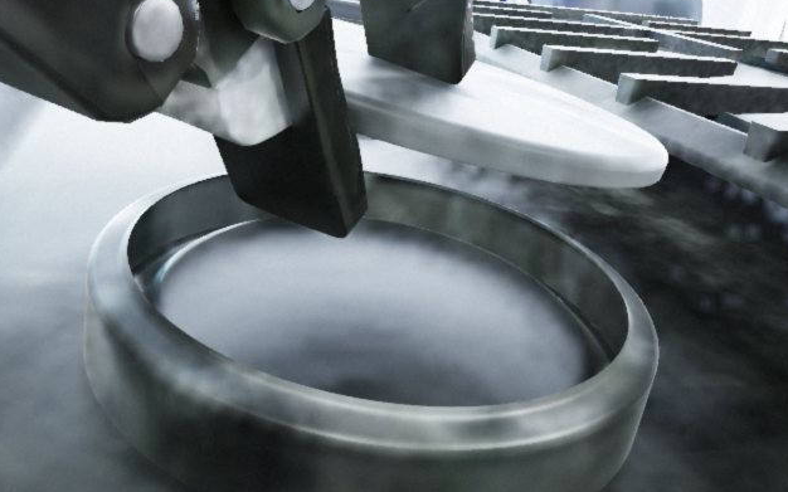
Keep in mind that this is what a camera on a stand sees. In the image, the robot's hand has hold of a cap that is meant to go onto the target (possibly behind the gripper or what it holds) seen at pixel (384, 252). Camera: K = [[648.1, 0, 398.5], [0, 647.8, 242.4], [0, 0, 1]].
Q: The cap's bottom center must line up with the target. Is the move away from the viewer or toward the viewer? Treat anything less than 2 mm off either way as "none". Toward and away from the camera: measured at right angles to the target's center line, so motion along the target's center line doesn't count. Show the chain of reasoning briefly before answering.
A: Bottom at (409, 90), target at (384, 252)
Gap along the axis ≈ 34.7 mm
Pushed straight on, it lands at (385, 233)
Its miss has a component of 19.4 px away from the viewer
Scale that way ≈ 1.7 px/mm
Offset = 19.4 / 1.7 = 11.4 mm
So: toward
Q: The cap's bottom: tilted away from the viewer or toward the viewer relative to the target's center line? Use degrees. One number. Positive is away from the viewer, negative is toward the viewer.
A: -2
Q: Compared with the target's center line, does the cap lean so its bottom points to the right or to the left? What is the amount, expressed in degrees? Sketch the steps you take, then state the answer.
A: Bottom at (409, 90)
10 mm back along its center line: (422, 45)
If it were straight, that would be at (417, 44)
The difference has a component of 5.0 px to the right
At about 4.64 px/mm, that's 5.0 / 4.64 = 1.1 mm
Its top leans asin(1.1 / 10) = 6° that way, so its bottom points to the left
So: left, 6°
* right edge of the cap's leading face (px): (645, 160)
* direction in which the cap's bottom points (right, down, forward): [-0.27, 0.89, 0.37]
